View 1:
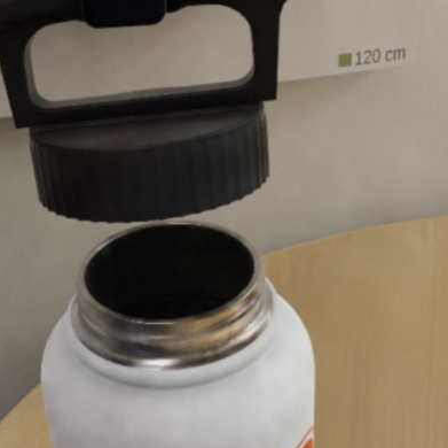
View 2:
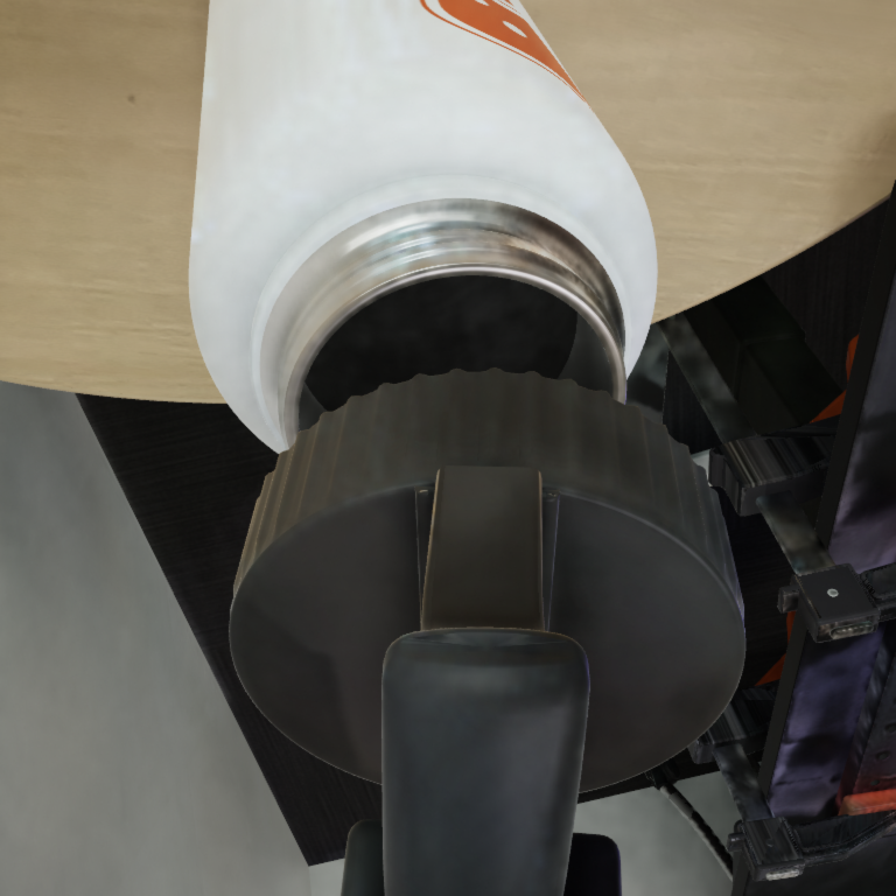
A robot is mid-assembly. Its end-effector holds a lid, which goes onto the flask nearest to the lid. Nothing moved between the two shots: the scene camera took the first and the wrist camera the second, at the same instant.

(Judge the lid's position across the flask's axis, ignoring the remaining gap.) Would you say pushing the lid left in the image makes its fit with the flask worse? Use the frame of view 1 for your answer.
Yes

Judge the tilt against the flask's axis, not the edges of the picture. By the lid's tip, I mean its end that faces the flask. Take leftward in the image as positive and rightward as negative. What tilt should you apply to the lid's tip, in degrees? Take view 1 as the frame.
1.8°

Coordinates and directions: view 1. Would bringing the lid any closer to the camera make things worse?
No

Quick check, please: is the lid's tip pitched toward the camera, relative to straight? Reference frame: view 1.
Yes

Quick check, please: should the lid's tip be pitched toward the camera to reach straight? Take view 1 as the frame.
No
